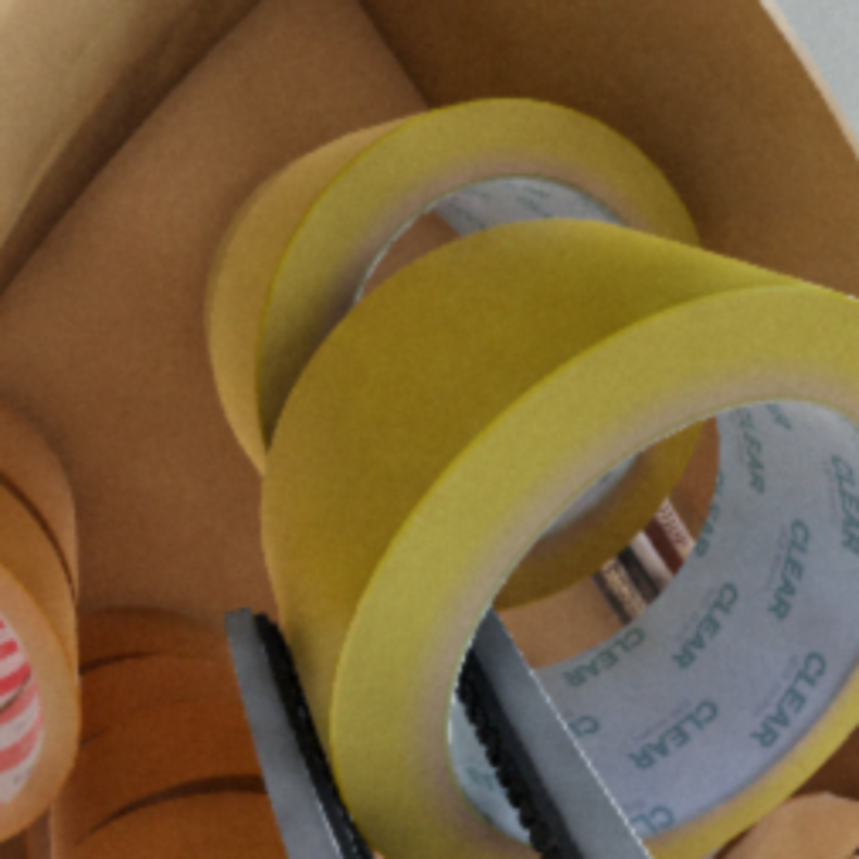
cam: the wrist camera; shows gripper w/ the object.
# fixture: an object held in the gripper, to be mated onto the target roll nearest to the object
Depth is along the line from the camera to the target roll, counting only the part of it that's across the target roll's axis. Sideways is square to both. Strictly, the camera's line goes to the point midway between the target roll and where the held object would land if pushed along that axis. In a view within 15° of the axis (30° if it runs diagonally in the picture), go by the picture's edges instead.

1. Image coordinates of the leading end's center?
(540, 495)

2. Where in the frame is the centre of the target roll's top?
(522, 368)

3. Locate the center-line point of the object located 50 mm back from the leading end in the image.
(672, 623)

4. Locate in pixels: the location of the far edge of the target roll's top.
(692, 454)

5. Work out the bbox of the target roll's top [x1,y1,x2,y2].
[254, 99, 715, 615]

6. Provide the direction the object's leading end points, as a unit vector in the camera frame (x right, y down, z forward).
[-0.42, -0.24, 0.87]

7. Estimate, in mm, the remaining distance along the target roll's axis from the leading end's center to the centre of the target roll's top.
15 mm

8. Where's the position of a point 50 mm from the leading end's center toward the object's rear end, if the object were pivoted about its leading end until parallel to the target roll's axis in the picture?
(701, 584)

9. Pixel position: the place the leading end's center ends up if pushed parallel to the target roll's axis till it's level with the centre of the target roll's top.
(505, 475)

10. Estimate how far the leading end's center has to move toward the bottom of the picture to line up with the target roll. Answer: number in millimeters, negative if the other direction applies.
-23

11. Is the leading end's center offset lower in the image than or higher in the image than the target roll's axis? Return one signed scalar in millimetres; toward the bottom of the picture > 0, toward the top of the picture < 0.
23

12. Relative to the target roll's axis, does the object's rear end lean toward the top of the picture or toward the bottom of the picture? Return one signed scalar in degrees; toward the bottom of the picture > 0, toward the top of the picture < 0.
9

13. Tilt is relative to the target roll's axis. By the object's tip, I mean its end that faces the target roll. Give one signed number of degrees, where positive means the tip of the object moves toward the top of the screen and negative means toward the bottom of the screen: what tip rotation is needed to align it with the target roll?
-9

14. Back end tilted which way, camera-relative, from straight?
Toward the camera.

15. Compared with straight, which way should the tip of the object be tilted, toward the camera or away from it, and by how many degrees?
Toward the camera, 2°
